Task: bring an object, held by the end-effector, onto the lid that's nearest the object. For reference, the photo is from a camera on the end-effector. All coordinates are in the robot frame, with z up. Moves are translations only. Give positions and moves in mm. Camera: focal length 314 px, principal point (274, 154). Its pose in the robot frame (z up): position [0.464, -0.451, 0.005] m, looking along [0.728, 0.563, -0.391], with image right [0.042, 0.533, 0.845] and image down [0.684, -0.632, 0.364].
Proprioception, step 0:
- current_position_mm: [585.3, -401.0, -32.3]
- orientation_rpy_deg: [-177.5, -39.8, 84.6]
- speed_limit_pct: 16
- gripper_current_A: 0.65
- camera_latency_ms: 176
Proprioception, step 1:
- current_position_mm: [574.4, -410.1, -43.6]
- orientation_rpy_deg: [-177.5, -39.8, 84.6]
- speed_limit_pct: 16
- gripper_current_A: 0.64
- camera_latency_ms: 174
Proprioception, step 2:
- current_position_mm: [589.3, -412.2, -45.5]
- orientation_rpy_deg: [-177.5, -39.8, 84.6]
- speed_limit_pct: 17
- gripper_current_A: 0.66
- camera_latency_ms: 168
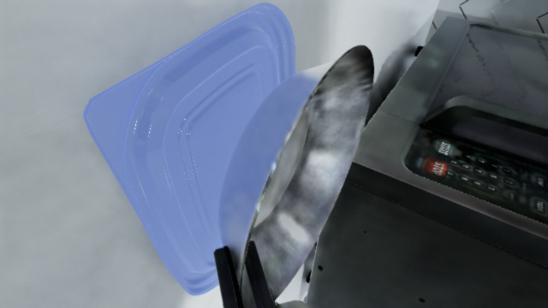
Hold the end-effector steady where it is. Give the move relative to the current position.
[0.0, 0.0, 0.0]
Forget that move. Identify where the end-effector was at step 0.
[585.3, -401.0, -32.3]
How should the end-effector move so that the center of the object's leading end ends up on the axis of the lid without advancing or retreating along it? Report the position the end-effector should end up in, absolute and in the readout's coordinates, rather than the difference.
[595.6, -421.0, -45.5]
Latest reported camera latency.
168 ms
